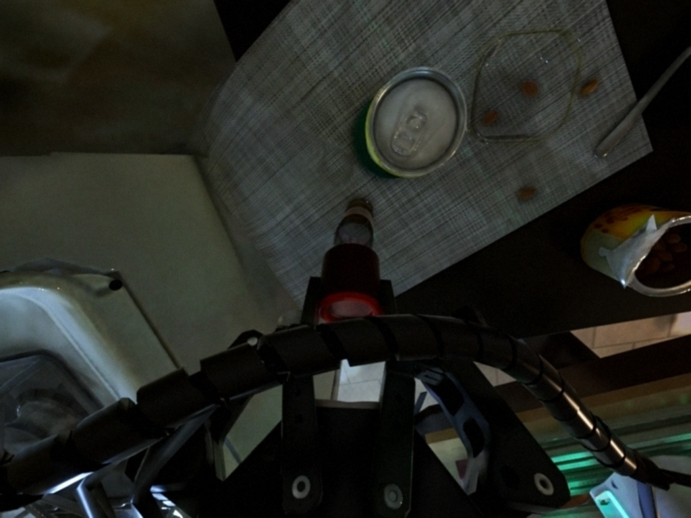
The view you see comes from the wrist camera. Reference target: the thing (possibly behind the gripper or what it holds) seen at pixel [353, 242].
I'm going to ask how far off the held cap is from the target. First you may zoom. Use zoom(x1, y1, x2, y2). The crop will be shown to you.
zoom(300, 190, 440, 330)
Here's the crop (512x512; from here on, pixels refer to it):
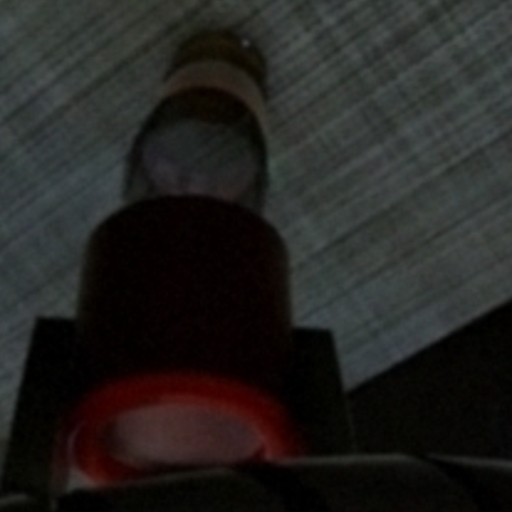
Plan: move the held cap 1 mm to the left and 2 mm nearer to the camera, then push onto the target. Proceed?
No. Tilt the held cap's tail end 7° to the left and 25° nearer to the camera, pivoting on its leading end. Then make that move, and slide it straight on.
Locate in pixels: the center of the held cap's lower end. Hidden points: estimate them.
[185, 268]
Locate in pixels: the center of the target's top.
[194, 191]
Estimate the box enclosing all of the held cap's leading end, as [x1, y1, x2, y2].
[81, 192, 289, 332]
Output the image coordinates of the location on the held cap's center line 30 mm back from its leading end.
[183, 408]
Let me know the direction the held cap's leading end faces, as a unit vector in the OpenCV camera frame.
[0.02, -0.74, 0.67]
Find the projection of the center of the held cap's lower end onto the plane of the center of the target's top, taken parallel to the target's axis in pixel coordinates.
[196, 201]
